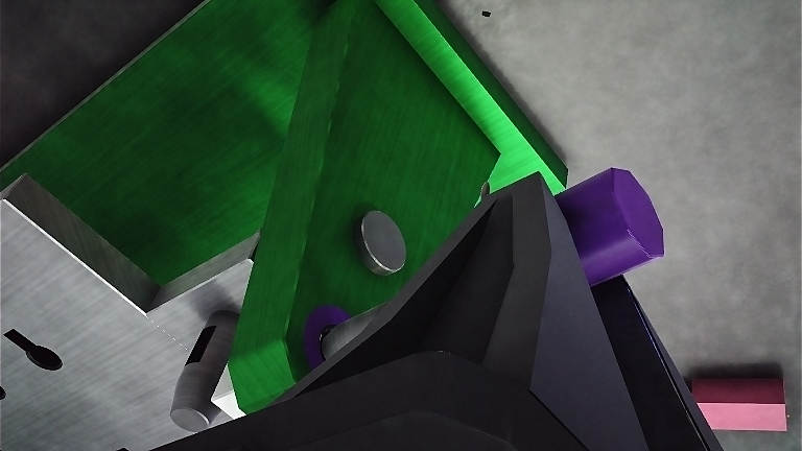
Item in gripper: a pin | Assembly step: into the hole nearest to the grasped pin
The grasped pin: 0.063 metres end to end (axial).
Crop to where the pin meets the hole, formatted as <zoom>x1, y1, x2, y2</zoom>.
<zoom>260, 290, 380, 410</zoom>
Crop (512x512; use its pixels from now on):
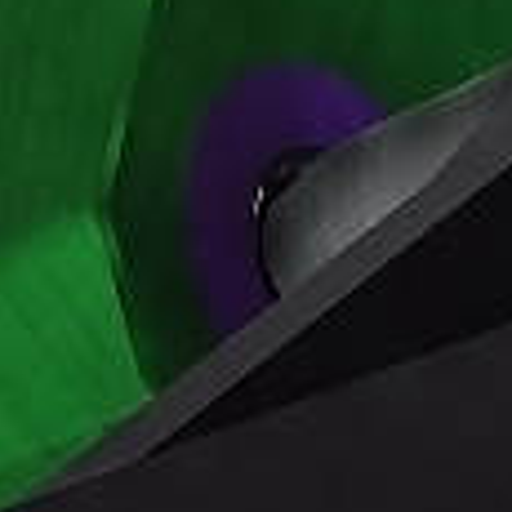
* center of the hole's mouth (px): [332, 257]
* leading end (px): [308, 261]
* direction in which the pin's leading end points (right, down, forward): [-0.75, 0.40, 0.54]
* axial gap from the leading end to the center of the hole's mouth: 2.6 mm
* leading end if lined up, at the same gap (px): [374, 238]
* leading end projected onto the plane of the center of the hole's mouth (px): [265, 280]
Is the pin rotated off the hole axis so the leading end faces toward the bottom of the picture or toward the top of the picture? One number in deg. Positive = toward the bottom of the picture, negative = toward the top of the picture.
0
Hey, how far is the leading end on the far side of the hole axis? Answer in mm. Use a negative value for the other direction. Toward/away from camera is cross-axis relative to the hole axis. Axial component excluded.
-4.7
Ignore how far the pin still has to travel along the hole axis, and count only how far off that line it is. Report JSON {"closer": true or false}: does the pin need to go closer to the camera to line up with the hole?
{"closer": false}
